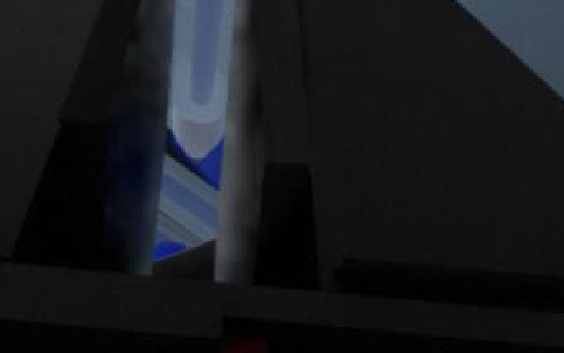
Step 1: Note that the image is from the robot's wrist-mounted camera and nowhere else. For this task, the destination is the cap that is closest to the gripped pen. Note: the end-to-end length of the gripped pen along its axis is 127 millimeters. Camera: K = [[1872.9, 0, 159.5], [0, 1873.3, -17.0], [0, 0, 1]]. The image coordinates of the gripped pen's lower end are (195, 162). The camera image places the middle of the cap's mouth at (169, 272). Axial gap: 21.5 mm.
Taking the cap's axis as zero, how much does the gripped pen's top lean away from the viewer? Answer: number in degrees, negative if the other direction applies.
-5

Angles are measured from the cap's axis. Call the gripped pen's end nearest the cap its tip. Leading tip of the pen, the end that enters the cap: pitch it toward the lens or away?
Toward the lens

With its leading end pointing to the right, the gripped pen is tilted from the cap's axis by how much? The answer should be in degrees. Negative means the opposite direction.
1

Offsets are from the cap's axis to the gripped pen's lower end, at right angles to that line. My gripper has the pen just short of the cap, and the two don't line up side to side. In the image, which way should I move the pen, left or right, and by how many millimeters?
Left, 1.4 mm

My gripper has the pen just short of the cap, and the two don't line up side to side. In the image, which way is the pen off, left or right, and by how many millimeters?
Right, 1.4 mm

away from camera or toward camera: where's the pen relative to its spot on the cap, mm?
away from camera, 7.4 mm

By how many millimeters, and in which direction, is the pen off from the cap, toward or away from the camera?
7.4 mm away from the camera

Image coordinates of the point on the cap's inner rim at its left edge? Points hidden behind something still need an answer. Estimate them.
(142, 268)

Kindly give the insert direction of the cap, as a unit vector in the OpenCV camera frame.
[-0.04, 0.49, 0.87]

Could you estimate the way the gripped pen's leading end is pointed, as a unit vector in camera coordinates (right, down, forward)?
[-0.01, 0.42, 0.91]

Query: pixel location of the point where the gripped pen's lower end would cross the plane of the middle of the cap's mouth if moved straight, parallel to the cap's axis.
(186, 224)
